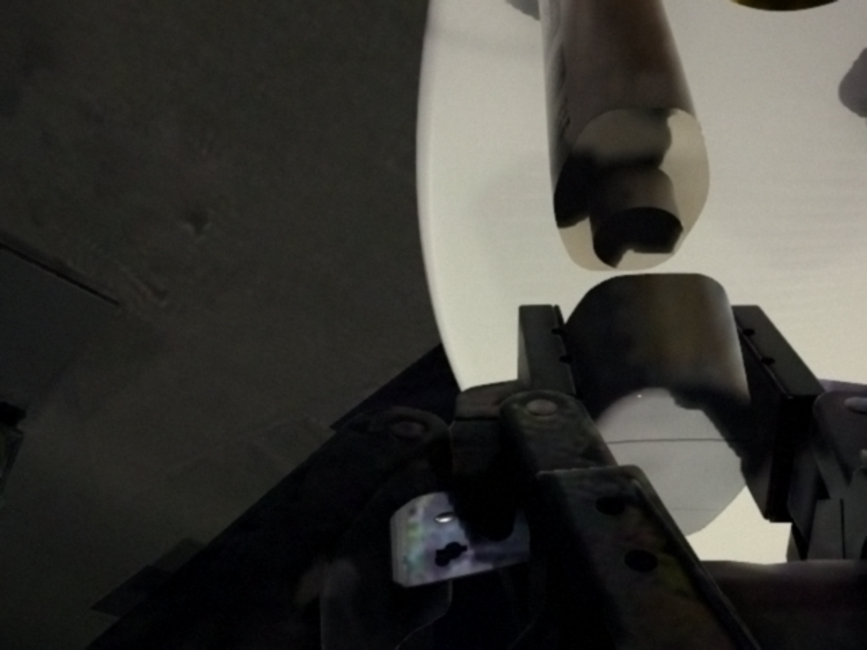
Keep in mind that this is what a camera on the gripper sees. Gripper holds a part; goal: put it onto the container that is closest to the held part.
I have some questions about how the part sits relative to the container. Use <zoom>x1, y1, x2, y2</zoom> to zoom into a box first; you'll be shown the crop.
<zoom>390, 150, 810, 570</zoom>
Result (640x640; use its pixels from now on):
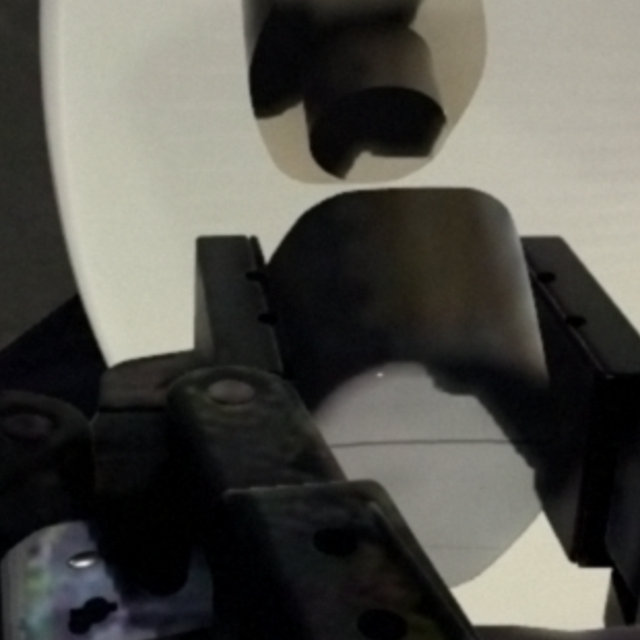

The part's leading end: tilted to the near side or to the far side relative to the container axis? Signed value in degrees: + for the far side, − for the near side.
0

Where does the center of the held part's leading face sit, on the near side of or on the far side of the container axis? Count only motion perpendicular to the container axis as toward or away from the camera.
Near side

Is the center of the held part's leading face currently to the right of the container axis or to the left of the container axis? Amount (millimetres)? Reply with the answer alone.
3.3 mm left

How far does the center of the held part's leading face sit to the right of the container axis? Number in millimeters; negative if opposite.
-3.3
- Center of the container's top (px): (379, 136)
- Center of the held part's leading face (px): (382, 322)
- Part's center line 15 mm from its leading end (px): (402, 432)
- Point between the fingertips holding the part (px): (368, 315)
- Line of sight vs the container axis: 46°
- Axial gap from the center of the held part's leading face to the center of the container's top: 33.2 mm
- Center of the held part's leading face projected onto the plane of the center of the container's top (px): (350, 119)
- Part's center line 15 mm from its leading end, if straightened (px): (400, 433)
